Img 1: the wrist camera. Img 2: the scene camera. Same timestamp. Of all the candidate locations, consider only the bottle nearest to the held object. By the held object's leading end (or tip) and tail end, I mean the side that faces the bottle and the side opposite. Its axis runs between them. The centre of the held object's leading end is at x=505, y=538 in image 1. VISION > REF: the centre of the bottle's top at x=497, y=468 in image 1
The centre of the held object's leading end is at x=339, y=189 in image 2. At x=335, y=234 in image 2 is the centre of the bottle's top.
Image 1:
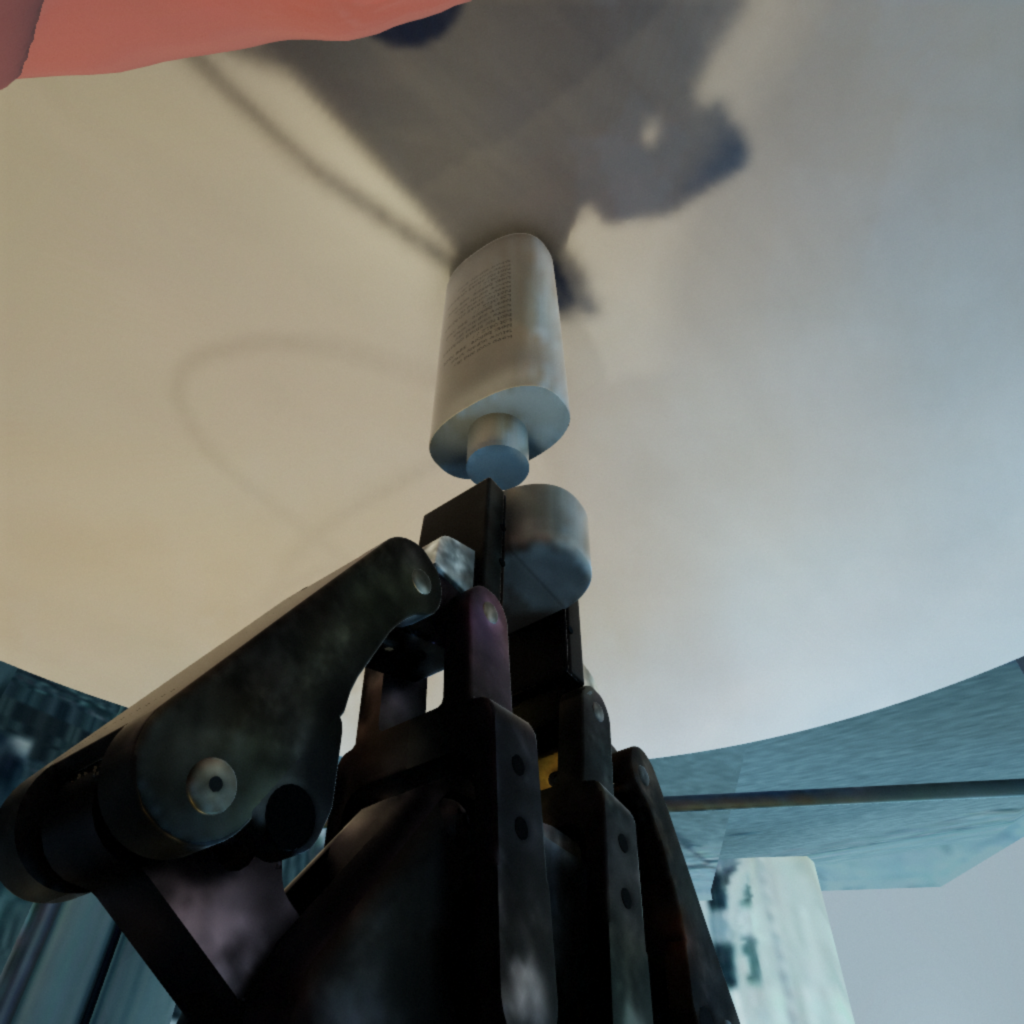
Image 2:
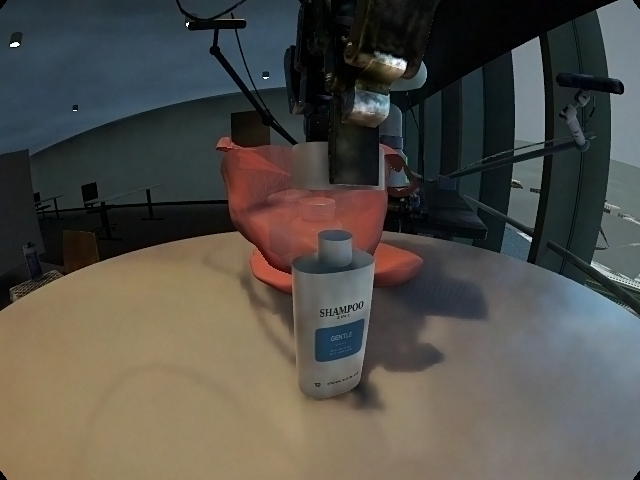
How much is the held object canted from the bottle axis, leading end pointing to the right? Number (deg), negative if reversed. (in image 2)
1
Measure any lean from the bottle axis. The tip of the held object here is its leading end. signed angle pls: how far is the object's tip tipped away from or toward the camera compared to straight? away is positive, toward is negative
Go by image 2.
-8°
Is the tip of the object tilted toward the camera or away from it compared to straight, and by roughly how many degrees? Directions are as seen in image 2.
Toward the camera, 8°
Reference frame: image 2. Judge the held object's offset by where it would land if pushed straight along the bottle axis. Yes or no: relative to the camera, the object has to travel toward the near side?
No
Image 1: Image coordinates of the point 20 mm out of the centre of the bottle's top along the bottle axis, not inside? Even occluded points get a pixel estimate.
x=497, y=521
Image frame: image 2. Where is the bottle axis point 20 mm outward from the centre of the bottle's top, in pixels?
x=336, y=196
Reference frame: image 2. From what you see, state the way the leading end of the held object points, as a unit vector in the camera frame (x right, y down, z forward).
[0.00, 0.98, 0.20]
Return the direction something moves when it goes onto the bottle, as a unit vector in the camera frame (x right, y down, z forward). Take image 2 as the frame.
[-0.01, 0.94, 0.35]
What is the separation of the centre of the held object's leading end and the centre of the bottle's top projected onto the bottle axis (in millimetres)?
24.0
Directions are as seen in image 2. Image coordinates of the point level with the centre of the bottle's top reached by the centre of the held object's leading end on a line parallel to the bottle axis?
x=337, y=236
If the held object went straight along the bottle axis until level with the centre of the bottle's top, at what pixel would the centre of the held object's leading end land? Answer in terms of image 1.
x=504, y=473
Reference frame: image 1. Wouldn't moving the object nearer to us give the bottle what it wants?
Yes
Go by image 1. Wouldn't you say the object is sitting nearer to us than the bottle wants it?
No
